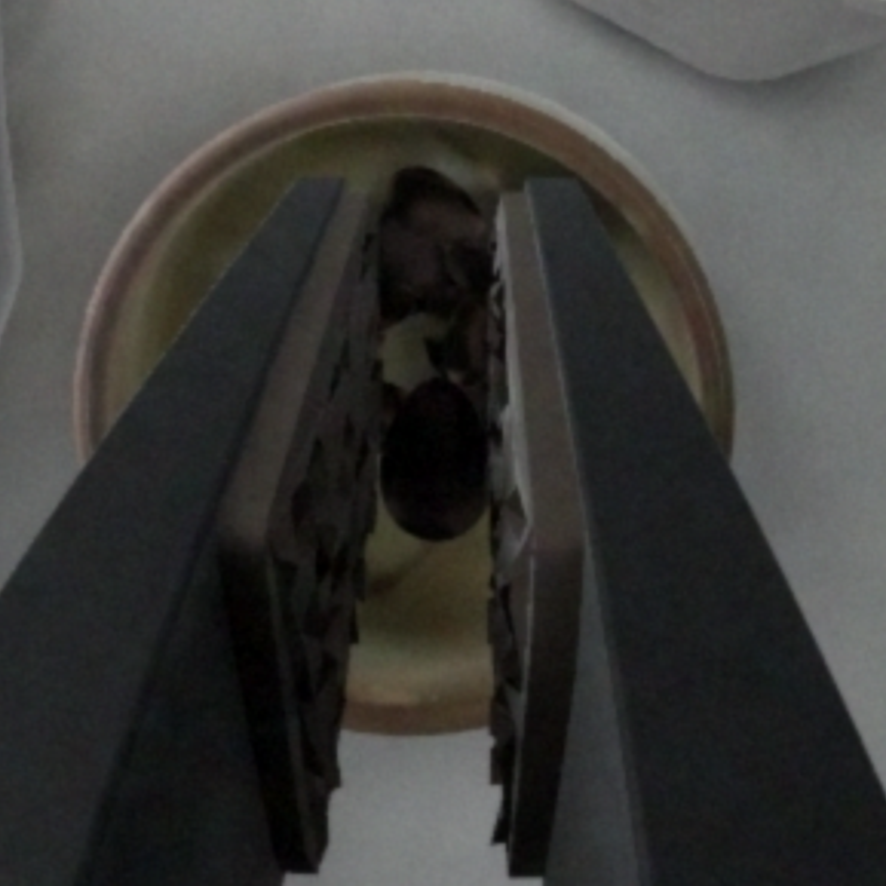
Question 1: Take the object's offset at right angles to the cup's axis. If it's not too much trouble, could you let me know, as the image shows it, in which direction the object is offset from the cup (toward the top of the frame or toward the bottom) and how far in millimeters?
Toward the bottom of the frame, 2.2 mm
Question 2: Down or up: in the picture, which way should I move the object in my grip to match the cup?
up
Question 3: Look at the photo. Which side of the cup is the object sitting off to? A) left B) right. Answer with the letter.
B
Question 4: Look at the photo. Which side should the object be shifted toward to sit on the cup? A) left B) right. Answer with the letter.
A
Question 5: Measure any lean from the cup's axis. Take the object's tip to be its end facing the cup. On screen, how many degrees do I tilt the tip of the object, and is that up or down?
10°, up
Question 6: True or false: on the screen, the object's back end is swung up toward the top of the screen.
True
